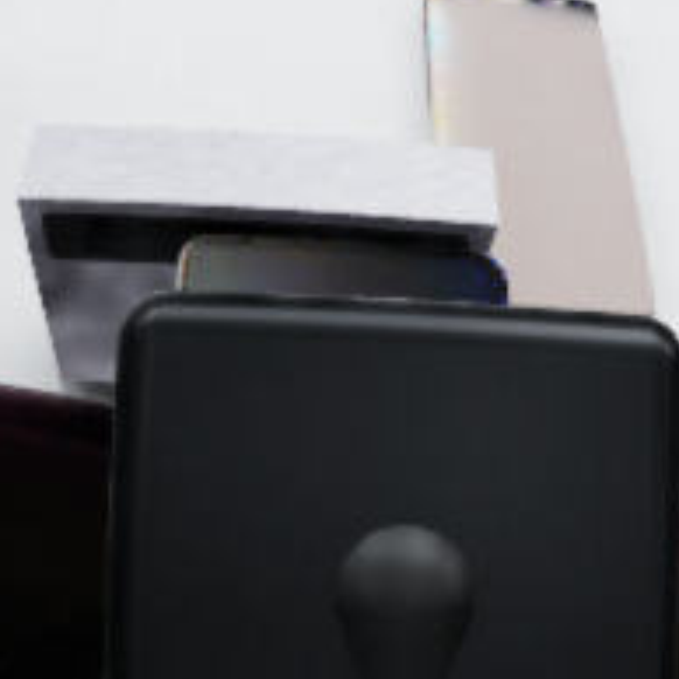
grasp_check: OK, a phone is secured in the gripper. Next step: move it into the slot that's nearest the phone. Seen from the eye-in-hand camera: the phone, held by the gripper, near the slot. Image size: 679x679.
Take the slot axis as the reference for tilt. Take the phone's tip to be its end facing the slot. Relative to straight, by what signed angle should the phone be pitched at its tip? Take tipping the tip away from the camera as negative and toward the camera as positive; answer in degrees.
-7°
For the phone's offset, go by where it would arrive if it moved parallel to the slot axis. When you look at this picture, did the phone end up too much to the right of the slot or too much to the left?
right
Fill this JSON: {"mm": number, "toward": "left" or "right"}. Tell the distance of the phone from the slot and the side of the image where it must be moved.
{"mm": 22, "toward": "left"}
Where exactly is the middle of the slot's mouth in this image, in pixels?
(253, 245)
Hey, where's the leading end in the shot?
(345, 249)
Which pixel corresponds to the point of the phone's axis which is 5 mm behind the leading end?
(344, 266)
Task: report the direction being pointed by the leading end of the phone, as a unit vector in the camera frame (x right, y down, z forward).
[0.02, -0.94, 0.34]
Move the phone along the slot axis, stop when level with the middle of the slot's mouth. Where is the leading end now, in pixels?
(345, 246)
